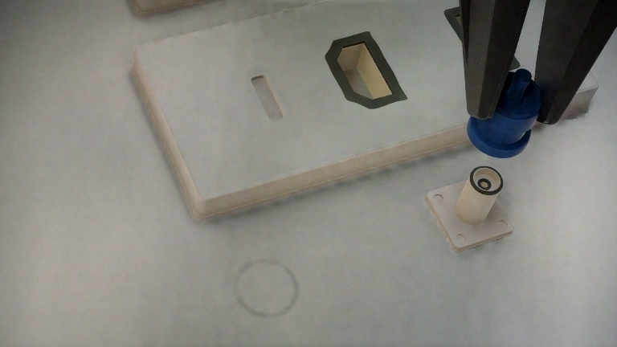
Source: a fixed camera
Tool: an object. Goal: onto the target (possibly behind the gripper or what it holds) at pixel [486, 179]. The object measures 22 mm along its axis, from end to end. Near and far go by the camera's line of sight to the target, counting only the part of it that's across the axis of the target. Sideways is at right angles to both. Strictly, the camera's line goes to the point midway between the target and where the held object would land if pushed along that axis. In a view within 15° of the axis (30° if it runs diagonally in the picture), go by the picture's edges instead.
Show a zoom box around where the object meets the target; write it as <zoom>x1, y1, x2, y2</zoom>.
<zoom>390, 40, 600, 250</zoom>
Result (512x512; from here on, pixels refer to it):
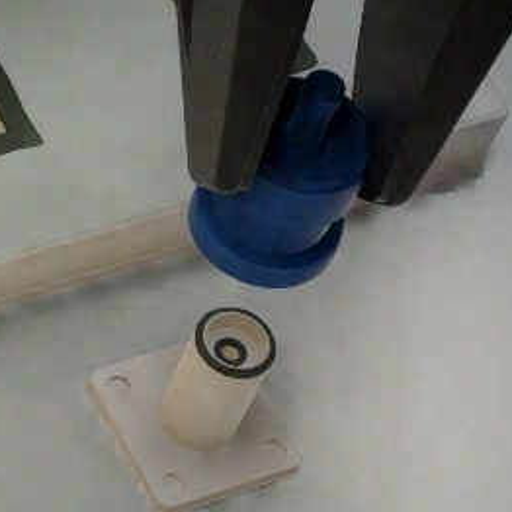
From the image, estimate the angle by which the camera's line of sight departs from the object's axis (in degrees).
39
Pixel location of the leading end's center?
[261, 227]
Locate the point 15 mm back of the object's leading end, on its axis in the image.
[304, 132]
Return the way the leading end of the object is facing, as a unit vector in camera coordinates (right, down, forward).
[-0.12, 0.55, 0.83]
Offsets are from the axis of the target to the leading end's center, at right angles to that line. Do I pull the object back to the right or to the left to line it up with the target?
right
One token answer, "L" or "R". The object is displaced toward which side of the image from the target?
L
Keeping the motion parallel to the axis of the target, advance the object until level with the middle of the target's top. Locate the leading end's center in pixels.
[215, 319]
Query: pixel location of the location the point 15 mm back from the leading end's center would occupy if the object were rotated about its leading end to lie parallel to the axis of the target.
[308, 133]
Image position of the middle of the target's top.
[236, 340]
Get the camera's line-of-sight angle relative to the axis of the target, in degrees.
37
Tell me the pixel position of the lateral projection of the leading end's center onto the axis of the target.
[283, 249]
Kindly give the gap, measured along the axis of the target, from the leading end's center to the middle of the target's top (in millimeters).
16
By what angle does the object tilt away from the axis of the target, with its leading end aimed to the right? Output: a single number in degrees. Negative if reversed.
1
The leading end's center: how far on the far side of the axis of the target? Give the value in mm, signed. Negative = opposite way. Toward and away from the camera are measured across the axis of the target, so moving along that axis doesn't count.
1
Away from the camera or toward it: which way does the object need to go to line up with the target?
toward
